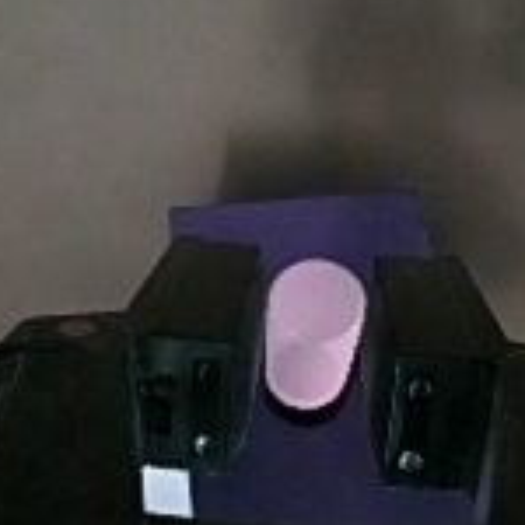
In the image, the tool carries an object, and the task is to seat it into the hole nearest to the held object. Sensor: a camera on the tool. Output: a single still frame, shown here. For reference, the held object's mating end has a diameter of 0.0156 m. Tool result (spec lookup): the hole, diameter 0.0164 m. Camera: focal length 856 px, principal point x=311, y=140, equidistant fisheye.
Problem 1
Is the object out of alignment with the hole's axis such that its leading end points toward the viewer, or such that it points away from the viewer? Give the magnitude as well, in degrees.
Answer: away, 0.7 deg
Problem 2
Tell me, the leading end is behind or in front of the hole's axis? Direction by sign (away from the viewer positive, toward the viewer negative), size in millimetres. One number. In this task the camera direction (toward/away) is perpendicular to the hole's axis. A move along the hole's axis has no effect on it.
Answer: +2
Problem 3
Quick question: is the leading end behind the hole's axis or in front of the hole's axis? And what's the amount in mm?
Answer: behind, 2 mm
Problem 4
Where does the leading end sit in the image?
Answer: x=305, y=370
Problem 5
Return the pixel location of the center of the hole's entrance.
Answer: x=306, y=386
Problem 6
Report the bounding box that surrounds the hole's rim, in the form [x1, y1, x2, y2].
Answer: [263, 347, 348, 427]
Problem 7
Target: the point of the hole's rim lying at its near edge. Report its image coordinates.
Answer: x=299, y=426
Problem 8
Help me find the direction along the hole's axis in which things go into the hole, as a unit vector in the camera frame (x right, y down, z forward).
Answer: [-0.06, 0.59, 0.81]
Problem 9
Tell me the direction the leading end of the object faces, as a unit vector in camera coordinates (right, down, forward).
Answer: [-0.06, 0.58, 0.81]
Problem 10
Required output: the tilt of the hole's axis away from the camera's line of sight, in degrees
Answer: 19.9 deg
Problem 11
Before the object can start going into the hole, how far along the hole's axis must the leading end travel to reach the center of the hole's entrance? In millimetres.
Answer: 2 mm
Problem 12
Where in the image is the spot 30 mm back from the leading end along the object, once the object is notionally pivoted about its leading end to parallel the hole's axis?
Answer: x=316, y=305
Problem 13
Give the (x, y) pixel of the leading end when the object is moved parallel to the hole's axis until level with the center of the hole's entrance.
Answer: x=305, y=374
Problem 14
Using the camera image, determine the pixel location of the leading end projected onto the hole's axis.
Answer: x=306, y=382
